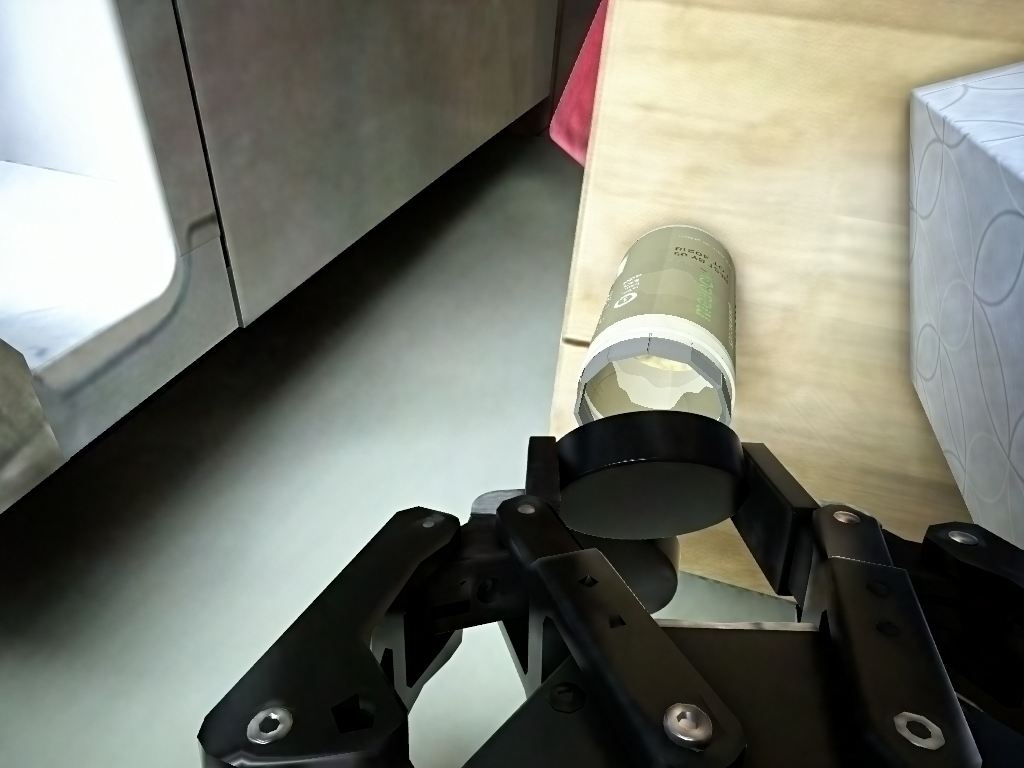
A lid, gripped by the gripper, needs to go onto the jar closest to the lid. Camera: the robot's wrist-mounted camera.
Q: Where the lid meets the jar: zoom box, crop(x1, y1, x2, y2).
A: crop(500, 250, 870, 620)
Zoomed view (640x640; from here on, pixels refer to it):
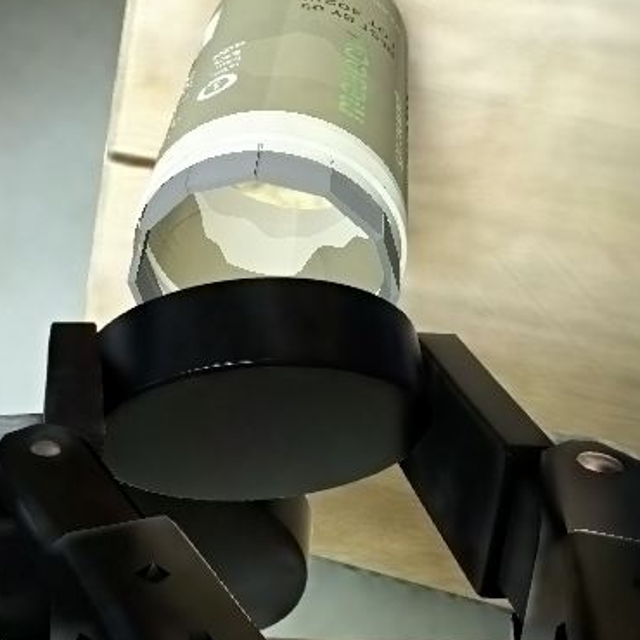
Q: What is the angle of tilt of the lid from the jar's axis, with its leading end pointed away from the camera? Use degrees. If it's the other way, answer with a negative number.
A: -21
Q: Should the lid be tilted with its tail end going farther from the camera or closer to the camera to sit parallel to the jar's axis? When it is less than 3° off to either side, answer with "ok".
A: Closer
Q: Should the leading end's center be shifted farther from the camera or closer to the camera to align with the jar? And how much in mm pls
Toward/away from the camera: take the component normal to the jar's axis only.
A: Closer, 0.5 mm
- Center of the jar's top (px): (258, 288)
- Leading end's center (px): (245, 362)
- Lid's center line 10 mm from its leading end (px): (253, 422)
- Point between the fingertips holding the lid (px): (241, 377)
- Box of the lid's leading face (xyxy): [82, 276, 416, 429]
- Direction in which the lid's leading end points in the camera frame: [0.01, -0.82, 0.57]
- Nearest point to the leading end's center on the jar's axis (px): (245, 359)
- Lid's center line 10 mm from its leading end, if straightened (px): (237, 406)
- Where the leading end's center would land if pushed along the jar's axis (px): (258, 291)
